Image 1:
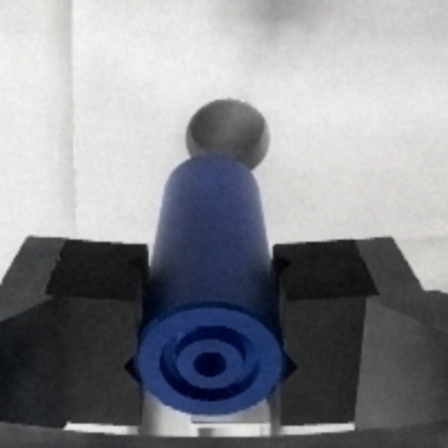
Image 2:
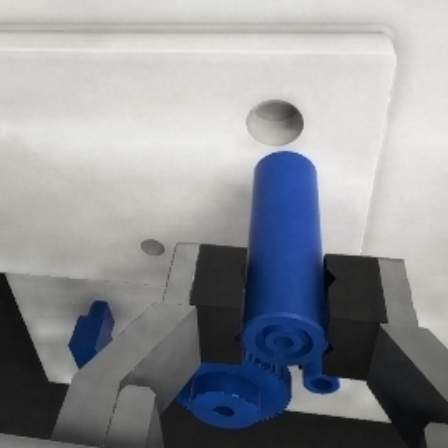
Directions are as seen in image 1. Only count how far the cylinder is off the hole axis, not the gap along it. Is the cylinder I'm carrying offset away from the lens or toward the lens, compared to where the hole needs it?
It's offset away from the lens.
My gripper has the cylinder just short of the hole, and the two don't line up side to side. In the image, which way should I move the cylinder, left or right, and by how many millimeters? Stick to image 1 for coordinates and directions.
Right, 3 mm
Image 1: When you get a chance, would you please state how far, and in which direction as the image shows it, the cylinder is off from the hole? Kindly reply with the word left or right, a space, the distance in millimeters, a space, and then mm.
left 3 mm
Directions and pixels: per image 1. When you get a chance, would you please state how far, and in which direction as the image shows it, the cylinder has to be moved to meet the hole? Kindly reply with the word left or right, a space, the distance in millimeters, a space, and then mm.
right 3 mm
